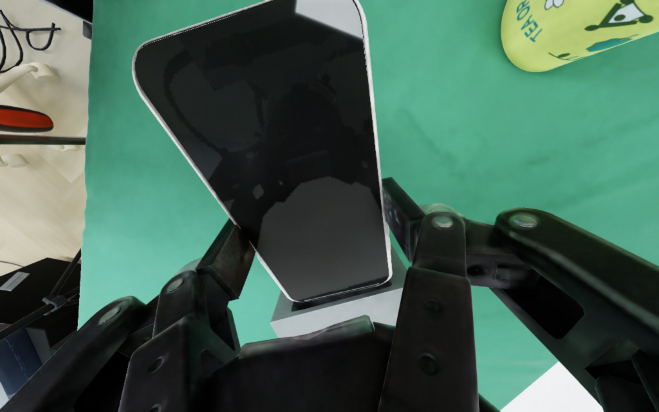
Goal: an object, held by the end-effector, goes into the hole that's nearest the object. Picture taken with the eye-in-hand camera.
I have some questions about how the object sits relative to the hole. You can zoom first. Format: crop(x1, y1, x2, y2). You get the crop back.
crop(50, 0, 460, 410)
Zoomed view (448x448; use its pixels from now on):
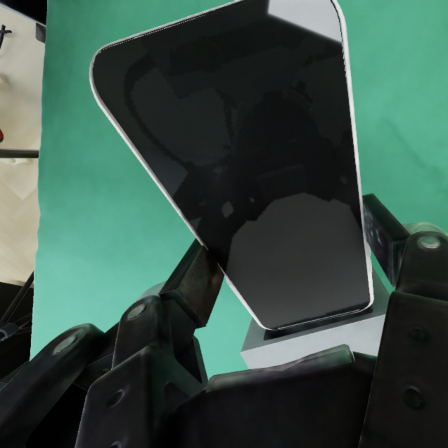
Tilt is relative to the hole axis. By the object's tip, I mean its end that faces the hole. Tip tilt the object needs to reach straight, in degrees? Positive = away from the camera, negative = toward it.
-19°
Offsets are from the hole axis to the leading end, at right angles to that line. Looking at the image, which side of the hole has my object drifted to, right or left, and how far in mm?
Right, 1.9 mm
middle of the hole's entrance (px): (317, 320)
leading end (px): (318, 315)
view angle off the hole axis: 49 degrees
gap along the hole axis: 0.35 cm
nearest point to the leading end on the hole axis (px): (315, 316)
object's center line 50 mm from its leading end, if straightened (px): (293, 250)
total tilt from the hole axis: 19 degrees
